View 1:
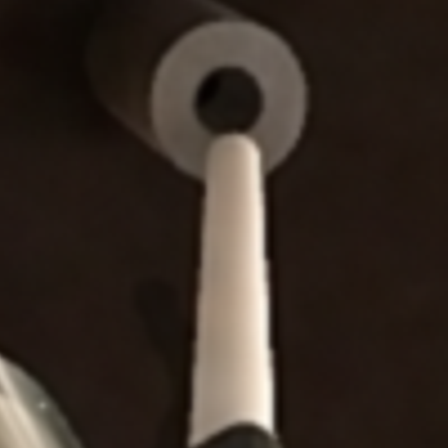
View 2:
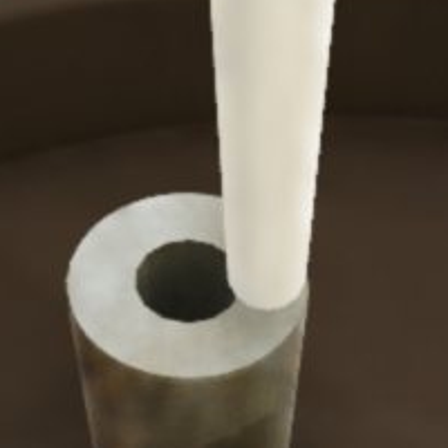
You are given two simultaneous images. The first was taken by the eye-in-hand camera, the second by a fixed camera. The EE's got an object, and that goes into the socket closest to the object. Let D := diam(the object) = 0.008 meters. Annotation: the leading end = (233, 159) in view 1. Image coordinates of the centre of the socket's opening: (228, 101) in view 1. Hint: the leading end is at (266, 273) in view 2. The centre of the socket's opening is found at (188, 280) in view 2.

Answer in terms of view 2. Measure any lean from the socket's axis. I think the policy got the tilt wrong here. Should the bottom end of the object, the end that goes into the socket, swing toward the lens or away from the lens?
toward
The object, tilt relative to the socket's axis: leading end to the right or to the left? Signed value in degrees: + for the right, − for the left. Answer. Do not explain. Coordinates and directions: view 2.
2
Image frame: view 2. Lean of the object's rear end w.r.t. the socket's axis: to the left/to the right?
left
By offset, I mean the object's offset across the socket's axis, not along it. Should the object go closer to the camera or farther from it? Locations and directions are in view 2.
Farther
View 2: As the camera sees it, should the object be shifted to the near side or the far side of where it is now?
the far side
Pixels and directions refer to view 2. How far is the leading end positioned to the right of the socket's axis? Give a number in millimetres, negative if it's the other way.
8.0
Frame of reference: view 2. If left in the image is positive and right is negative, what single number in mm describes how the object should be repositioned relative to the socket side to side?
+8.0 mm
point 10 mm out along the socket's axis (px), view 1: (246, 113)
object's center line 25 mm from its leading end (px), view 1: (233, 195)
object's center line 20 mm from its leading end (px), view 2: (268, 168)
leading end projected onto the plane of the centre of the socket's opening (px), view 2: (265, 294)
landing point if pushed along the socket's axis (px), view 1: (228, 155)
